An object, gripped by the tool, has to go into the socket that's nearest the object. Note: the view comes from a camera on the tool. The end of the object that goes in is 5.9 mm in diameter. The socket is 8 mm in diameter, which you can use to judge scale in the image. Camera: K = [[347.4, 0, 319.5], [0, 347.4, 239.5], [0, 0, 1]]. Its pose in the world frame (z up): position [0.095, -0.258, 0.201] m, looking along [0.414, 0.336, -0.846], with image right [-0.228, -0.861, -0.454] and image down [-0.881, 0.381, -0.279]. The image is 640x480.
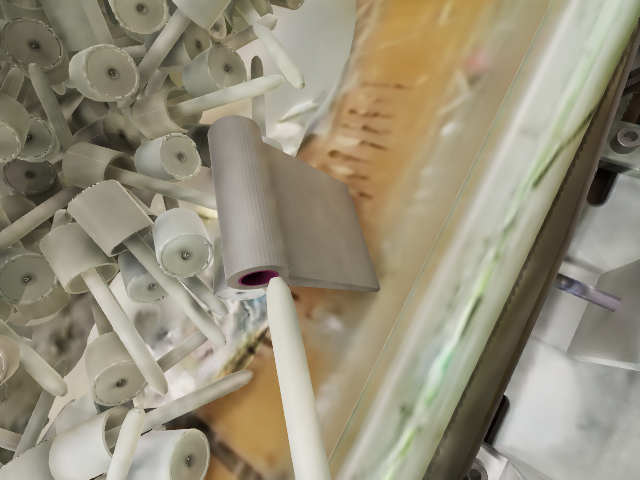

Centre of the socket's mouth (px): (258, 278)
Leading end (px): (275, 277)
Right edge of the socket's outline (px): (276, 275)
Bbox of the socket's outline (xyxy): [241, 271, 276, 284]
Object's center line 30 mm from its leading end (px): (305, 435)
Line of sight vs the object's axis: 71.7°
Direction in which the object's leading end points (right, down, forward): [-0.23, -0.89, 0.39]
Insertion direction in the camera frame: [-0.23, -0.88, 0.41]
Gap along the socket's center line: 2.7 mm
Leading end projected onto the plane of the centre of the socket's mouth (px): (273, 265)
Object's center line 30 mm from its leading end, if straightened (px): (305, 435)

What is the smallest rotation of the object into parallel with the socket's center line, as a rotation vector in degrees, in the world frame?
[0, 2, 1]

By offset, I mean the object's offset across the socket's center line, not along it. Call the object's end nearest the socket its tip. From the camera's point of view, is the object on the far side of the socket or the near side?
The near side

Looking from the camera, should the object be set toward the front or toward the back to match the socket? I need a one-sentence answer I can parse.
It should be set toward the back.

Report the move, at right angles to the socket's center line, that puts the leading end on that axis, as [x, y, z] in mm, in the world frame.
[0.0, 6.3, -3.2]

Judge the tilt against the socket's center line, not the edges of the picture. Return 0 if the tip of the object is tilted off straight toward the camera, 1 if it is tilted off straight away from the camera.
0

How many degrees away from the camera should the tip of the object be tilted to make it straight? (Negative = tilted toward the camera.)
1.8°

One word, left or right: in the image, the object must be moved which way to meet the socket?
left

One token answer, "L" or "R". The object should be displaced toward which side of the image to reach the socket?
L
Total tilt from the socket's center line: 1.8°
